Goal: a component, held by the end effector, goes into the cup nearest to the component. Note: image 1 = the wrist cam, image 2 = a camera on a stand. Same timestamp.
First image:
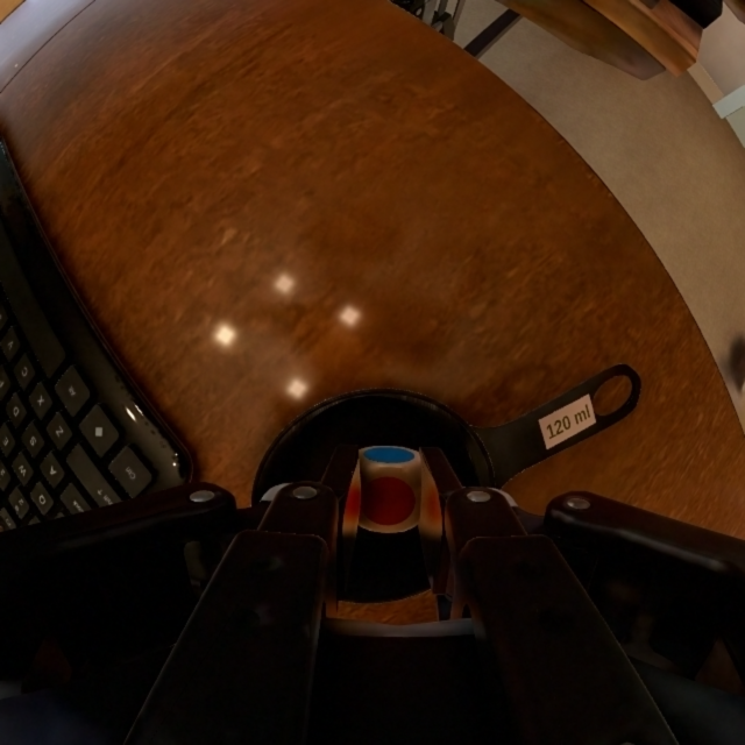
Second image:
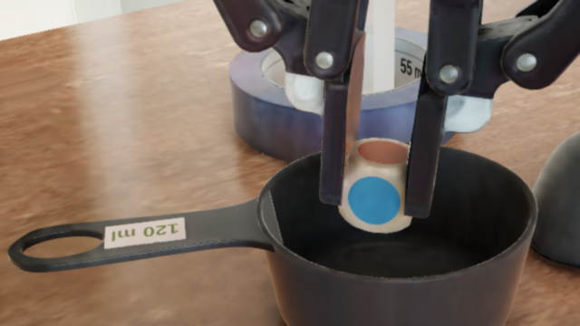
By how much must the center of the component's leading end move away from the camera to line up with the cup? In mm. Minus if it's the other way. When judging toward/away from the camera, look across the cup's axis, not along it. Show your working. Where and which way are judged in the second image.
The second image: leading end at [376, 216], cup at [395, 202]
The first image: leading end at [387, 474], cup at [374, 509]
Let g be the gap along the axis, d the offset away from the second image's camera, and s the offset to the right in the second image
s ≈ -5.7 mm
In the second image it looks -4.1 mm out along the axis: 0.86 g + 0.51 d + 0.01 s = -4.1
In the first image it looks -10.5 mm out along the axis: 0.4 g + 0.92 d - 0.01 s = -10.5
Solving: g = 2.8 mm, d = -12.7 mm
Answer: +12.7
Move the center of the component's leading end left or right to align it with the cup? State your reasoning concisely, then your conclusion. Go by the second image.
Leading end at [376, 216], cup at [395, 202]
Gap along the axis ≈ 3.0 mm
Pushed straight in, it lands at [376, 224]
Its miss has a component of 18.8 px left
Scale that way ≈ 3.3 px/mm
Offset = 18.8 / 3.3 = 5.7 mm
Answer: right
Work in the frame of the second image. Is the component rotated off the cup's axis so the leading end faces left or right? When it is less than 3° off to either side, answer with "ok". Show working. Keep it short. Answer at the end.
Leading end at [376, 216]
20 mm back along its center line: [383, 155]
If it were straight, that would be at [376, 156]
The difference has a component of 7.0 px right
At about 3.51 px/mm, that's 7.0 / 3.51 = 2.0 mm
Its back end leans asin(2.0 / 20) = 6° that way, so its leading end points left
Answer: left
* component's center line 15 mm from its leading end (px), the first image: [387, 493]
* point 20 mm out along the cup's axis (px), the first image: [378, 535]
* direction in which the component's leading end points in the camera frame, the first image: [0.04, -0.09, 1.00]
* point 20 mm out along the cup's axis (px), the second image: [396, 145]
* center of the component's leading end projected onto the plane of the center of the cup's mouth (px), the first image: [386, 472]
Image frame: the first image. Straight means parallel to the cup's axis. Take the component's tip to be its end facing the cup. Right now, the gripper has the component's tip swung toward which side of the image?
Right
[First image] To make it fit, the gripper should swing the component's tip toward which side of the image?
Left
